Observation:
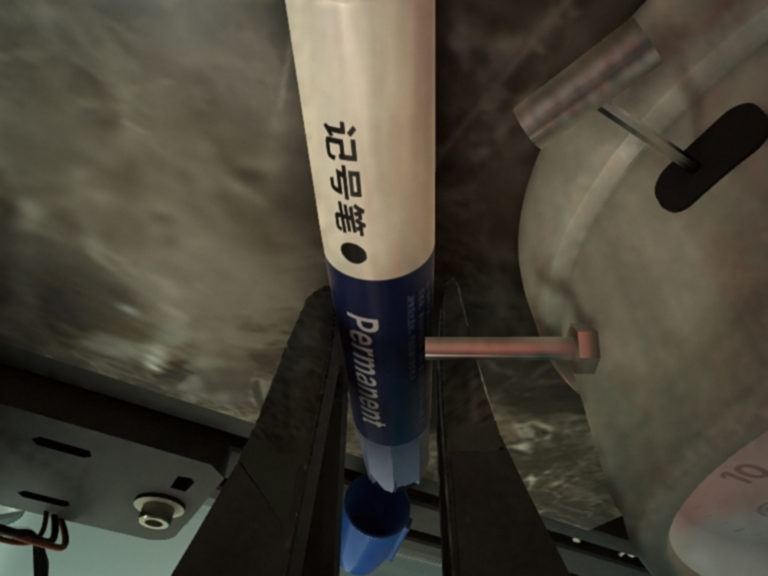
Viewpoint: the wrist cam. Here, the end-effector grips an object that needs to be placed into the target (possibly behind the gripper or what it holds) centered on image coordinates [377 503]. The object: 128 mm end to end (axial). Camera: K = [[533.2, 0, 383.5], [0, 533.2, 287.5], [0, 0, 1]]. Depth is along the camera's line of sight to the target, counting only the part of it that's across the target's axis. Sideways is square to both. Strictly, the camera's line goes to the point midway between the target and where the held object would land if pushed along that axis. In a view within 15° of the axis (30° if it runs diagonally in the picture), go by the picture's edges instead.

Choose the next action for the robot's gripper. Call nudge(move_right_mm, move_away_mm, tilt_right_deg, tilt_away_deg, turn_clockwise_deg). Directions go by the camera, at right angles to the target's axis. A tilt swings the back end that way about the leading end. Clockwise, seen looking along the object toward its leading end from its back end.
nudge(-0.2, -3.4, 12, 8, 0)
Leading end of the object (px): (396, 461)
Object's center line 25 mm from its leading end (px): (392, 415)
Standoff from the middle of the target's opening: 20.1 mm
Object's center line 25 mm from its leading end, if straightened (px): (416, 412)
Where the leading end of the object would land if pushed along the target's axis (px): (382, 494)
